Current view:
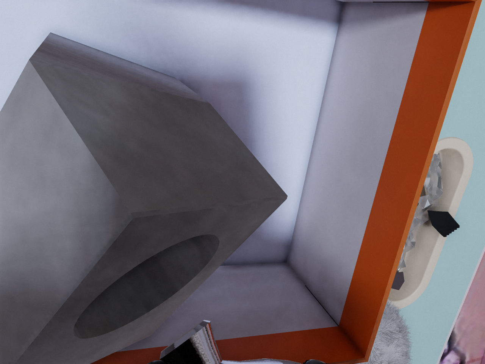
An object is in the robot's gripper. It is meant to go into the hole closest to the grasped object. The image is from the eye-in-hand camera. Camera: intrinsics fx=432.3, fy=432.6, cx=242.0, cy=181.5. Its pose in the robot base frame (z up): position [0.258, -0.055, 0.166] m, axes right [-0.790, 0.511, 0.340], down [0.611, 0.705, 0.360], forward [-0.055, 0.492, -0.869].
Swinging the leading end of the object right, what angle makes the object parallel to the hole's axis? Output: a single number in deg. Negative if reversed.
0.3
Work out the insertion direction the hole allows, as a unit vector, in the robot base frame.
[0.00, -0.65, -0.76]
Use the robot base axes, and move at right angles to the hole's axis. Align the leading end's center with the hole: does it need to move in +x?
no
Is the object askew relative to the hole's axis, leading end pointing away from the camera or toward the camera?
toward
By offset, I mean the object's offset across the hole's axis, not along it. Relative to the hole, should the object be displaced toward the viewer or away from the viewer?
Toward the viewer
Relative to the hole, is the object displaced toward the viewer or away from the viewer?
Away from the viewer
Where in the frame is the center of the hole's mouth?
(152, 286)
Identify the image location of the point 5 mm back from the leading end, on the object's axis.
(196, 355)
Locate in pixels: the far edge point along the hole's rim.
(162, 302)
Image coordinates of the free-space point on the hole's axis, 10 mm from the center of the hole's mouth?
(177, 325)
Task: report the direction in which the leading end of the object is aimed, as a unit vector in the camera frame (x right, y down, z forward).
[-0.58, -0.80, 0.18]
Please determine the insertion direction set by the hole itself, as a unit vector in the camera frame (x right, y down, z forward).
[-0.59, -0.73, 0.34]
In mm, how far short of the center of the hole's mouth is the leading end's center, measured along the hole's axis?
12.2 mm
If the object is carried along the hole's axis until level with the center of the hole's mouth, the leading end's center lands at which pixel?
(153, 289)
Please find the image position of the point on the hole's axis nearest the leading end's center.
(182, 334)
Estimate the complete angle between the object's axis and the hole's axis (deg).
9.8°
